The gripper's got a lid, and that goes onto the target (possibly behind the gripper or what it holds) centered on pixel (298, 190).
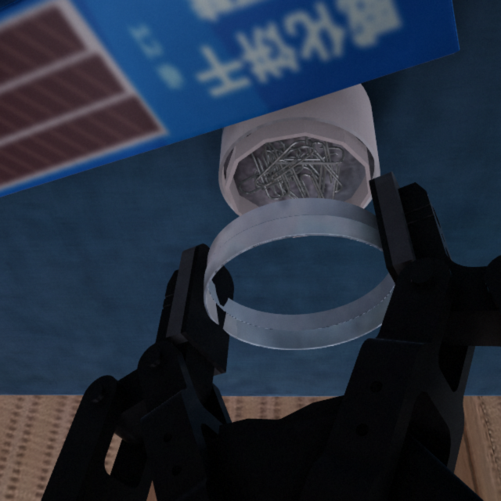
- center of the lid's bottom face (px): (300, 263)
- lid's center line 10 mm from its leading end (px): (303, 290)
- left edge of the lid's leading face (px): (208, 270)
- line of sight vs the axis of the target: 45°
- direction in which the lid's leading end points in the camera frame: [-0.03, -0.77, 0.63]
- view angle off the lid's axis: 52°
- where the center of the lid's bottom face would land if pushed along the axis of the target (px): (298, 184)
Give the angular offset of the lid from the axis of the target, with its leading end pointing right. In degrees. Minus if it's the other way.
-4
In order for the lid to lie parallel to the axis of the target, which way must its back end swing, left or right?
left
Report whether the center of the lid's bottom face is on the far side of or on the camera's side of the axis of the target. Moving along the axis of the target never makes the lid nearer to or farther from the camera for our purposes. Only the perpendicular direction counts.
camera's side
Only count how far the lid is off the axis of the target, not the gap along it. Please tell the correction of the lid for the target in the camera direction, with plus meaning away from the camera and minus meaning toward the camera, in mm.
+3 mm
